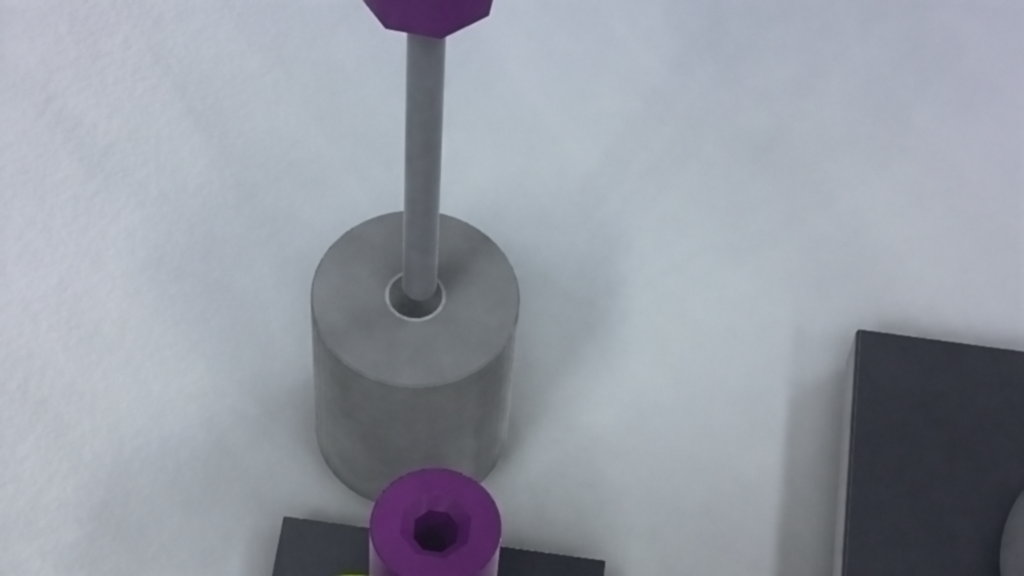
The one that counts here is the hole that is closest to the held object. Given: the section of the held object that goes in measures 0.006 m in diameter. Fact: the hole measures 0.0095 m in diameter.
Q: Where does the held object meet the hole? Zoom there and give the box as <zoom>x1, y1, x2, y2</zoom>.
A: <zoom>330, 150, 530, 350</zoom>
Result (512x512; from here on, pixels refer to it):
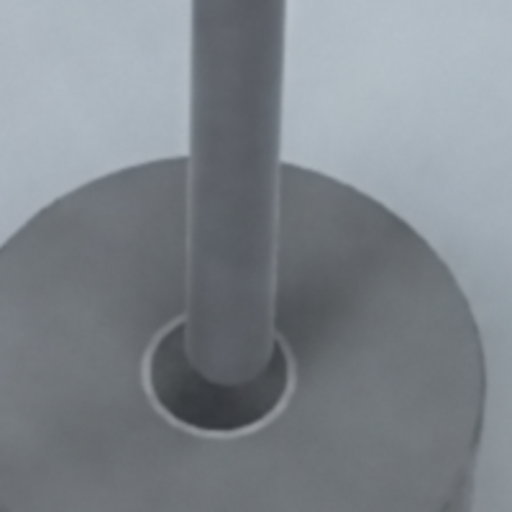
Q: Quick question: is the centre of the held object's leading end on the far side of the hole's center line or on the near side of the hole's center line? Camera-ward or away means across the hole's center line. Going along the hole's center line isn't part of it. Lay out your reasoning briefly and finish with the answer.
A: Lower end at [228, 358], hole at [218, 372]
Gap along the axis ≈ 4.1 mm
Pushed straight in, it lands at [227, 389]
Its miss has a component of 17.4 px to the near side
Scale that way ≈ 12.24 px/mm
Offset = 17.4 / 12.24 = 1.4 mm
=> near side
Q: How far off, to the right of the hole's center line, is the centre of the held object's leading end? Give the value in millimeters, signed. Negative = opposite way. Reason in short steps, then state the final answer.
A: Lower end at [228, 358], hole at [218, 372]
Gap along the axis ≈ 4.1 mm
Pushed straight in, it lands at [227, 389]
Its miss has a component of 9.4 px right
Scale that way ≈ 14.46 px/mm
Offset = 9.4 / 14.46 = 0.7 mm
=> 0.7
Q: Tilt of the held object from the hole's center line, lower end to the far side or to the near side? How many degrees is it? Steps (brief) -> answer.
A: If it were straight, the held object would be seen about 32° from end-on
It's seen about 33° from end-on
Its top leans 33 - 32 = 1° to the far side, so its lower end points to the near side
=> 1 degree to the near side
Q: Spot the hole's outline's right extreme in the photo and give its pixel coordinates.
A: [287, 374]
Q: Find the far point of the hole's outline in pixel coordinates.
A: [220, 314]
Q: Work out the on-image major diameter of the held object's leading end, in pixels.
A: 87
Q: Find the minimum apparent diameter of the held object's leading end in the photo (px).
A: 73
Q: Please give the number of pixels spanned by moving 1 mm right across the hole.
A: 14.4
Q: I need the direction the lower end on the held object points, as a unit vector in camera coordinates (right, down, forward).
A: [-0.05, 0.54, 0.84]
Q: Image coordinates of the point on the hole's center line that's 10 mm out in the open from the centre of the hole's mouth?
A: [221, 293]
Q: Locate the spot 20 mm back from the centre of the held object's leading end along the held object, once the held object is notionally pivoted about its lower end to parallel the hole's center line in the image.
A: [234, 196]
